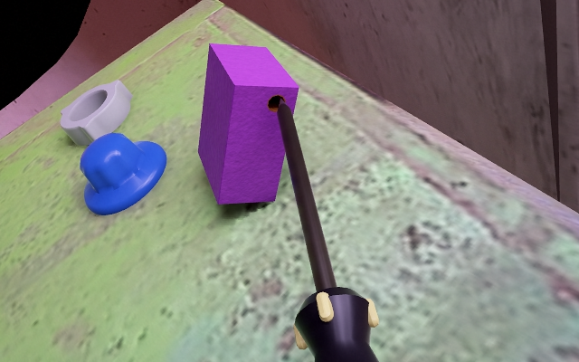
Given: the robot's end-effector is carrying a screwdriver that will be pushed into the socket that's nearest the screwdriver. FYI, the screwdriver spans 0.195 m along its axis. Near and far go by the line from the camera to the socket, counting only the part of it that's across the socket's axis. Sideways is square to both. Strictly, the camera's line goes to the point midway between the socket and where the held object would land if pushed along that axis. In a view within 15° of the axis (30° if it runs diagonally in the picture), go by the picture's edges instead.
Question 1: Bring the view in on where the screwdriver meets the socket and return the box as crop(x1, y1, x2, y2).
crop(240, 60, 350, 170)
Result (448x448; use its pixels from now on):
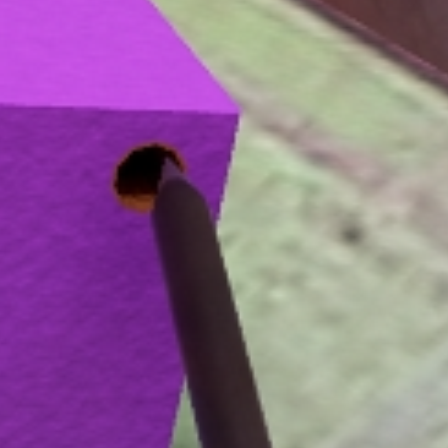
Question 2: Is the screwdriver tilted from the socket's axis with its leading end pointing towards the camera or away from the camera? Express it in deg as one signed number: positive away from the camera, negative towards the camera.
-1
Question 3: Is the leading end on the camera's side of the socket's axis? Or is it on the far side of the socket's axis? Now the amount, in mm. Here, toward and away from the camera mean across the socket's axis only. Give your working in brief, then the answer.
Leading end at (165, 154), socket at (148, 177)
Gap along the axis ≈ 3.7 mm
Pushed straight in, it lands at (154, 138)
Its miss has a component of 28.0 px towards the camera
Scale that way ≈ 8.39 px/mm
Offset = 28.0 / 8.39 = 3.3 mm
Answer: camera's side, 3.3 mm
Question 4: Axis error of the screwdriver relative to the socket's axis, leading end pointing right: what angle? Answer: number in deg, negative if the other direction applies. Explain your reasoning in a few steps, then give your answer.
Leading end at (165, 154)
30 mm back along its center line: (211, 346)
If it were straight, that would be at (274, 302)
The difference has a component of 76.8 px left
At about 11.23 px/mm, that's 76.8 / 11.23 = 6.8 mm
Its tail end leans asin(6.8 / 30) = 13° that way, so its leading end points right
Answer: 13
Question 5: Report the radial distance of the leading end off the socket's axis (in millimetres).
4.3 mm
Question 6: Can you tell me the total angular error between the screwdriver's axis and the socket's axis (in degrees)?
13°
